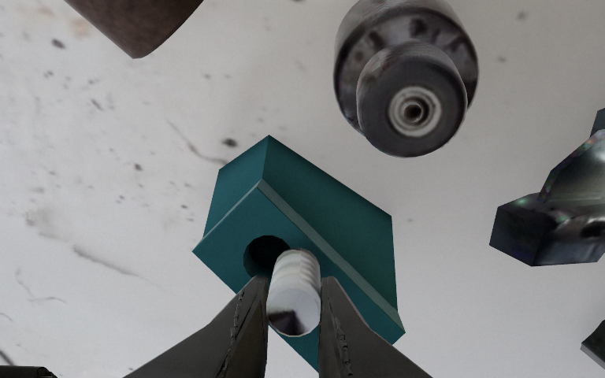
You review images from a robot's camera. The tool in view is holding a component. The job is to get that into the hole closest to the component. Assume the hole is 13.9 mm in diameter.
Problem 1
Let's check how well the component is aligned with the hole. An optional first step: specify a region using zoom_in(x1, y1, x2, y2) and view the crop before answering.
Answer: zoom_in(180, 168, 390, 378)
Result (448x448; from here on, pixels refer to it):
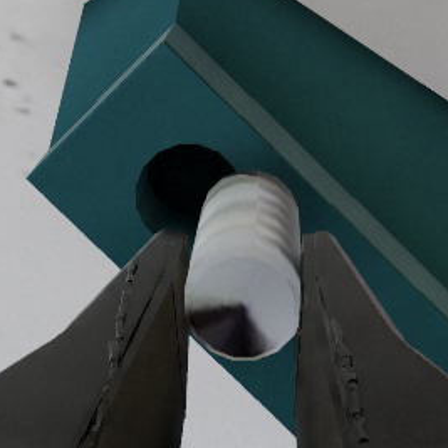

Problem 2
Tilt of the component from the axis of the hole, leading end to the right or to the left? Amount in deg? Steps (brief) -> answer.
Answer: Leading end at [250, 214]
30 mm back along its center line: [244, 284]
If it were straight, that would be at [242, 289]
The difference has a component of 2.2 px to the right
At about 9.57 px/mm, that's 2.2 / 9.57 = 0.2 mm
Its tail end leans asin(0.2 / 30) = 0° that way
=> 0°

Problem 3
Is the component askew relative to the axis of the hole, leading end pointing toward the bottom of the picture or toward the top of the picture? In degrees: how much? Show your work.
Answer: Leading end at [250, 214]
30 mm back along its center line: [244, 284]
If it were straight, that would be at [242, 289]
The difference has a component of 4.8 px toward the top of the picture
At about 9.24 px/mm, that's 4.8 / 9.24 = 0.5 mm
Its tail end leans asin(0.5 / 30) = 1° that way, so its leading end points toward the bottom of the picture
=> 1° down

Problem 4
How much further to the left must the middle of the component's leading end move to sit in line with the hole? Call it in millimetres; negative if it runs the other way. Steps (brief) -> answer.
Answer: Leading end at [250, 214], hole at [188, 196]
Gap along the axis ≈ 6.2 mm
Pushed straight in, it lands at [251, 201]
Its miss has a component of 62.5 px to the right
Scale that way ≈ 7.68 px/mm
Offset = 62.5 / 7.68 = 8.1 mm
=> 8.1

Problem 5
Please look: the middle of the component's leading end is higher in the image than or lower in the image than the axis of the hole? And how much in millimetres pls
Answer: 0.7 mm lower

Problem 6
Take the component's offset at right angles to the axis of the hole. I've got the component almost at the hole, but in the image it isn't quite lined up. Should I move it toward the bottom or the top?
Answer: top
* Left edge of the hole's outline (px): [134, 196]
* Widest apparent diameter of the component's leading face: 97 px
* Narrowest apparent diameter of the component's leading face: 92 px
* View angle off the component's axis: 14°
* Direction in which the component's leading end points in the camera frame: [0.01, -0.12, 0.99]
